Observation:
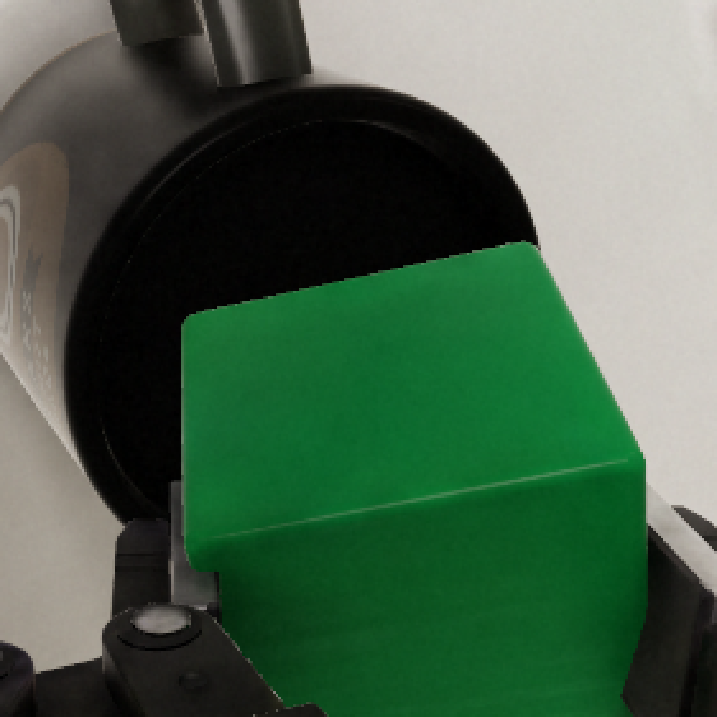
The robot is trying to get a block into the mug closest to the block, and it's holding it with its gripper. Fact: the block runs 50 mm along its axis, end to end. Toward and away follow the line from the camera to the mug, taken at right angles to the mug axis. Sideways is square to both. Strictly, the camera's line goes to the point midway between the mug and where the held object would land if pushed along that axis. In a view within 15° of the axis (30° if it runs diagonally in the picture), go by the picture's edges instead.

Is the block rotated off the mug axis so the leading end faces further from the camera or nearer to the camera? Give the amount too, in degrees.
Further, 6°

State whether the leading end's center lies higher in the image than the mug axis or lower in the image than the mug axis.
Lower

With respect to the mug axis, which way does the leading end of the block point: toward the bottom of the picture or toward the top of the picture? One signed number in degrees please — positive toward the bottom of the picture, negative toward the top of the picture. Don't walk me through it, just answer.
-21

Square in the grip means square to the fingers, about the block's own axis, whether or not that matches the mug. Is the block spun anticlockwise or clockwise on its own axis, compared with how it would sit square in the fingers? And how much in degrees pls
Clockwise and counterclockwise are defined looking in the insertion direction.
Anticlockwise, 12°

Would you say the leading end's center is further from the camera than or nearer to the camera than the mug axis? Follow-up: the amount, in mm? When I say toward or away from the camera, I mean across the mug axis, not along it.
Nearer, 0.4 mm
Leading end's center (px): (377, 414)
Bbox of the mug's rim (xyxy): [97, 120, 528, 566]
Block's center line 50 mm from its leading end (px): (435, 660)
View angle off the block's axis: 37°
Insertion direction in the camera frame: [-0.30, -0.41, 0.86]
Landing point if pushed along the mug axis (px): (316, 366)
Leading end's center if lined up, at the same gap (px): (385, 408)
